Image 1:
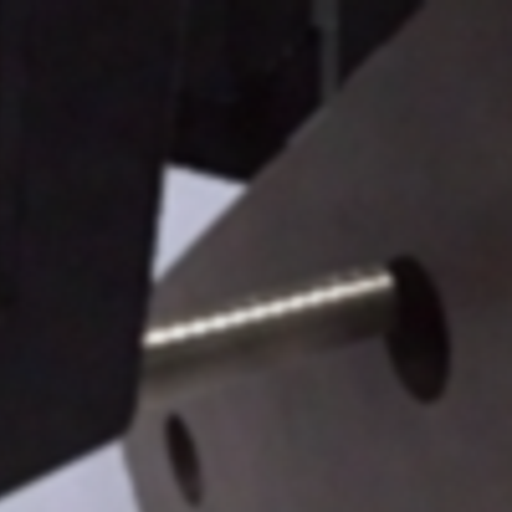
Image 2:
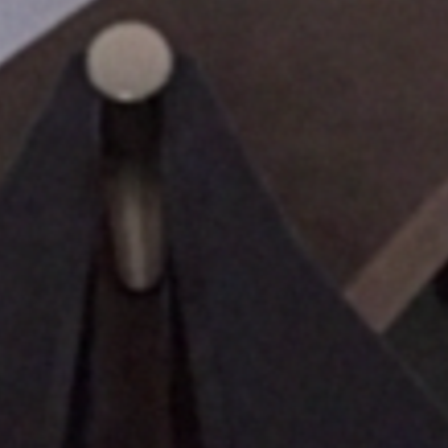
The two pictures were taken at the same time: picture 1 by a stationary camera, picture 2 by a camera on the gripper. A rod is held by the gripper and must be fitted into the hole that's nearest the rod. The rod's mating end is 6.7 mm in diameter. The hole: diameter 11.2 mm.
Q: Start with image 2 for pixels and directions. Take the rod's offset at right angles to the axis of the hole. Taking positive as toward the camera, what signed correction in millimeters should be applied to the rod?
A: -3.3 mm
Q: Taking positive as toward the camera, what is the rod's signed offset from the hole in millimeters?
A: +3.3 mm
